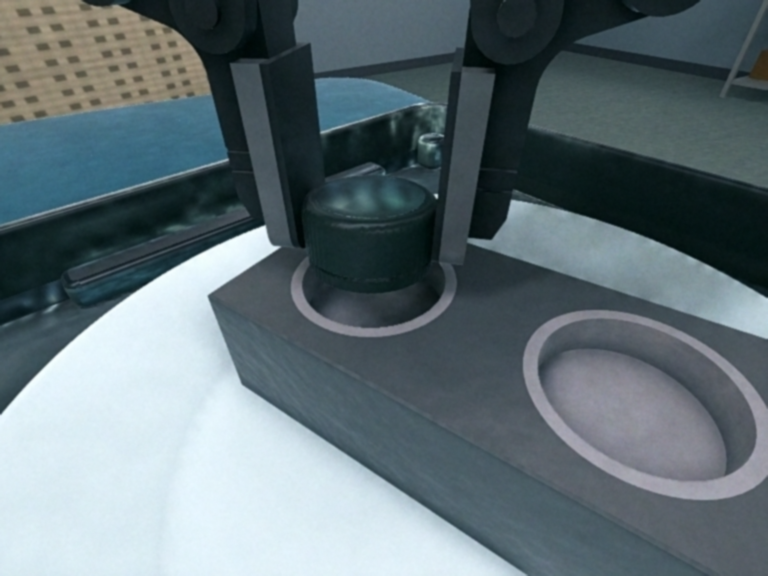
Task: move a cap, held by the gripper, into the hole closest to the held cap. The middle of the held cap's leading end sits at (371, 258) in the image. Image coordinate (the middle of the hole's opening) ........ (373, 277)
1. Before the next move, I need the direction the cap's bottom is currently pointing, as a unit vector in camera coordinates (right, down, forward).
[-0.01, 0.82, 0.57]
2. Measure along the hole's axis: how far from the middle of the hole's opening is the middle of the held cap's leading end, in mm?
5 mm
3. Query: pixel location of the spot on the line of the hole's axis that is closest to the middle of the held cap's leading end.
(372, 259)
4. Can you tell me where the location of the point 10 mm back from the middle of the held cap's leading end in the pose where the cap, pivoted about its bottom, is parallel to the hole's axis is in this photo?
(369, 221)
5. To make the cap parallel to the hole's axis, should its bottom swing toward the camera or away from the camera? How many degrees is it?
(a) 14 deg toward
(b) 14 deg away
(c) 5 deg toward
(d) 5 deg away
d
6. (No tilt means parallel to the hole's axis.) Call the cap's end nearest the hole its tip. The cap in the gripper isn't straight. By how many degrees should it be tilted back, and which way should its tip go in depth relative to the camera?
5°, tip away from the camera
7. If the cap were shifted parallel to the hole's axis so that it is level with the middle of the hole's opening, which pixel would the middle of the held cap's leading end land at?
(372, 277)
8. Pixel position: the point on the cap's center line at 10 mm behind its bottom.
(370, 219)
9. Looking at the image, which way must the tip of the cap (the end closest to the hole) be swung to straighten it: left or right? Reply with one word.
right
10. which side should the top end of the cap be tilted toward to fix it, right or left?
left
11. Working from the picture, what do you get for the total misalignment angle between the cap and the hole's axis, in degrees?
5
